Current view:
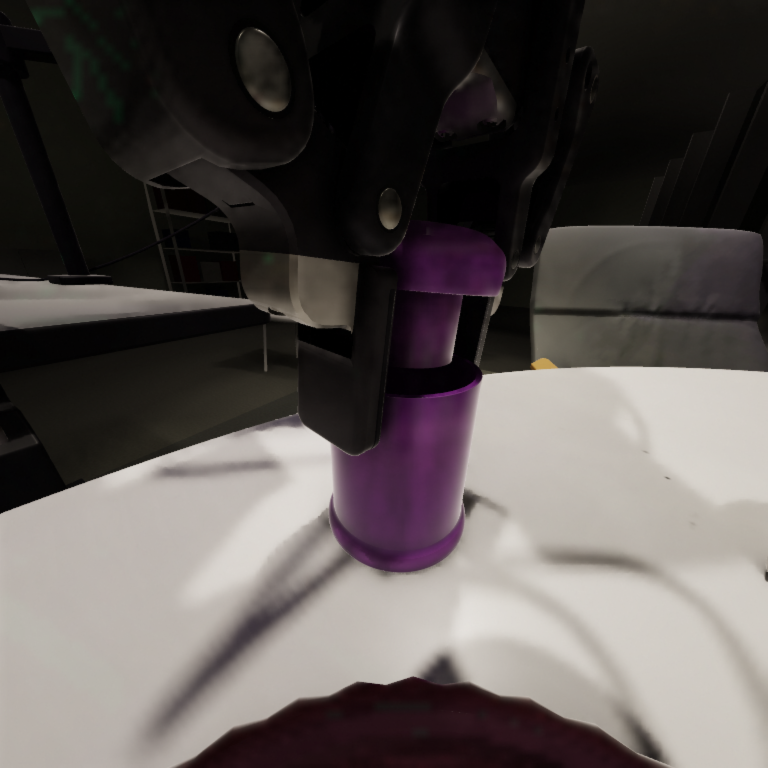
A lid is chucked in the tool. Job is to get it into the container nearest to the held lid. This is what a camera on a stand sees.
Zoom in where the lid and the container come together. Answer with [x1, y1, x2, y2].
[210, 210, 490, 490]
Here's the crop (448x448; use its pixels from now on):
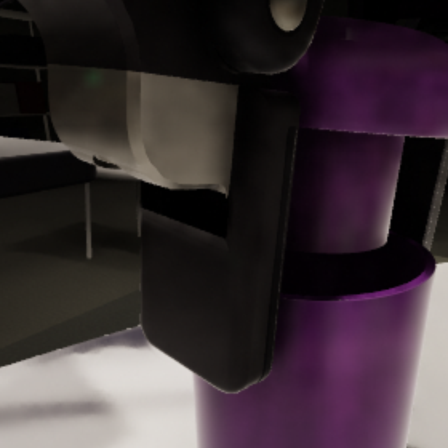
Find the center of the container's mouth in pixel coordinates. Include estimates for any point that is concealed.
(308, 248)
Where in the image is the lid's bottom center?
(303, 228)
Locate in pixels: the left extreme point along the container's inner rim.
(197, 244)
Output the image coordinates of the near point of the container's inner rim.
(307, 295)
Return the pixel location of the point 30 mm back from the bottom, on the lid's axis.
(323, 38)
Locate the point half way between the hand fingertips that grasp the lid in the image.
(299, 324)
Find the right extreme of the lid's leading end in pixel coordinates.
(385, 236)
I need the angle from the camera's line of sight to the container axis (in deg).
72°
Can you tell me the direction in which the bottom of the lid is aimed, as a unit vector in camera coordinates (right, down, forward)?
[-0.08, 0.93, 0.35]
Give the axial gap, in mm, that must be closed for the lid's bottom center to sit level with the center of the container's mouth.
3 mm
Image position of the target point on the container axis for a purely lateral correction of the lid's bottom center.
(309, 231)
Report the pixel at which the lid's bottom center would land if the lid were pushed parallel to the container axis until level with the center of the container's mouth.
(302, 244)
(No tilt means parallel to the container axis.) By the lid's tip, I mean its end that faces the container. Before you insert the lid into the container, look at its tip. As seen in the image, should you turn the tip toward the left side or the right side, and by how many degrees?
The right side, 4 degrees
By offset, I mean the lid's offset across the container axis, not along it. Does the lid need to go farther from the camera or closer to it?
Closer to the camera, by 2 mm.
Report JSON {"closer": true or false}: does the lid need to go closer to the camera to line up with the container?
{"closer": true}
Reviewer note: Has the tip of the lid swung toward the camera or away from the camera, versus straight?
The tip has swung 2° toward the camera.
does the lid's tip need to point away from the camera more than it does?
yes
